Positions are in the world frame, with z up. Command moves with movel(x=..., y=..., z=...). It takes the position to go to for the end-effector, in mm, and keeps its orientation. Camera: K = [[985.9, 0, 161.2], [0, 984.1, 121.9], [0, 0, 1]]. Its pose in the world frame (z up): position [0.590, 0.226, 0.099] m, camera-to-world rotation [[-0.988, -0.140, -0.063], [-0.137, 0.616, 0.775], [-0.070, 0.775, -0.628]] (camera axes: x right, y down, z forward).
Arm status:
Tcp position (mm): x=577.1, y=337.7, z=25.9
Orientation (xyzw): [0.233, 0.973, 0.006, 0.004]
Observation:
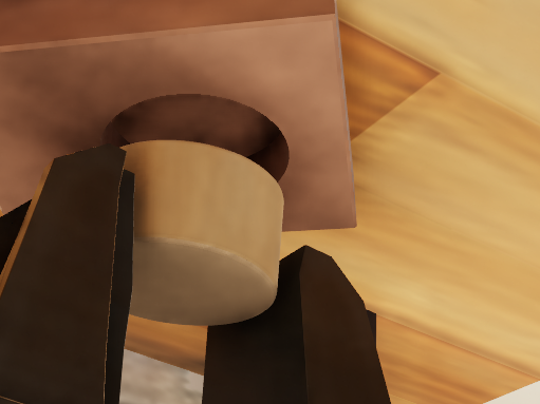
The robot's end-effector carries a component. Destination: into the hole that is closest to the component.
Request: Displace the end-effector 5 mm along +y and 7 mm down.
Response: movel(x=577.1, y=342.7, z=18.9)
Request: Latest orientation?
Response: [0.233, 0.973, 0.006, 0.004]
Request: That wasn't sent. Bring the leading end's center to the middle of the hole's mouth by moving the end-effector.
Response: movel(x=576.0, y=340.5, z=17.6)
